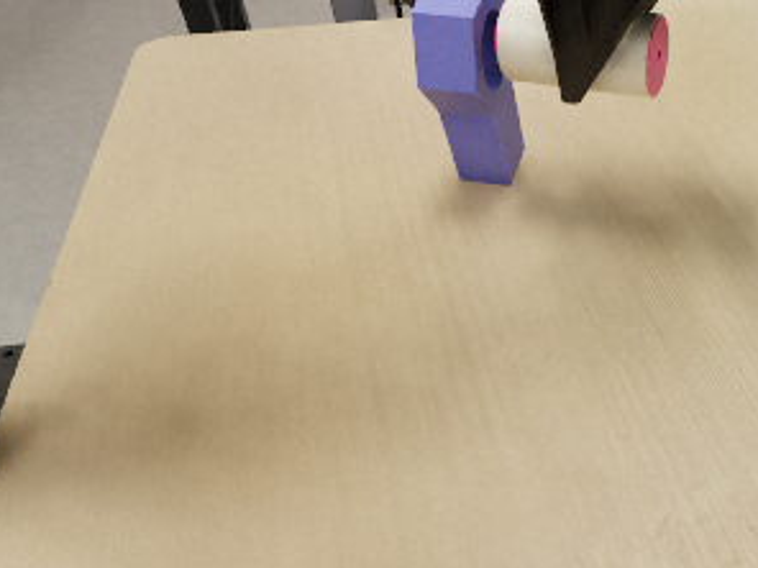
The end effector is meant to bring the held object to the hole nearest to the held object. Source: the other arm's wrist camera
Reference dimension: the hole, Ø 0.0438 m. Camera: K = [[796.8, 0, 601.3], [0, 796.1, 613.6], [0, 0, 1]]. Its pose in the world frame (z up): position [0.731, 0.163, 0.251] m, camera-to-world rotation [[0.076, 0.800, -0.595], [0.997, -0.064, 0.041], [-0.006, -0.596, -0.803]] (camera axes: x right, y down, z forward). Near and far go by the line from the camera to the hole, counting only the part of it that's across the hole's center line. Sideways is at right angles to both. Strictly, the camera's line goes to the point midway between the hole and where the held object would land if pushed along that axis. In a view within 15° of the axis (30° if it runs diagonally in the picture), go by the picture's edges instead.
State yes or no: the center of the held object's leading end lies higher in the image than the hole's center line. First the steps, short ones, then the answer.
Leading end at [509, 40], hole at [494, 51]
Gap along the axis ≈ 11.0 mm
Pushed straight in, it lands at [493, 38]
Its miss has a component of 12.6 px toward the top of the picture
Scale that way ≈ 1.9 px/mm
Offset = 12.6 / 1.9 = 6.6 mm
Answer: Yes
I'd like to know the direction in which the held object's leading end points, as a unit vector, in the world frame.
[-0.43, -0.90, -0.02]
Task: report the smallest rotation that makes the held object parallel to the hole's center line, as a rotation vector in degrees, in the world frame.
[-1, 0, 6]
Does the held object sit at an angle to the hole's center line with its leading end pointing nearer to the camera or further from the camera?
Further
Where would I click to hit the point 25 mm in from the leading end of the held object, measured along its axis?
[545, 44]
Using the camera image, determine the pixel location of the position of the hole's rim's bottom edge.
[494, 91]
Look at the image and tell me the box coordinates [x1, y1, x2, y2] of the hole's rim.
[481, 9, 505, 91]
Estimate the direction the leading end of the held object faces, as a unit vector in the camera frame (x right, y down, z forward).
[-0.93, -0.27, 0.23]
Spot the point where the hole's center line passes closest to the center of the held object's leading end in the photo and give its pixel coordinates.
[510, 52]
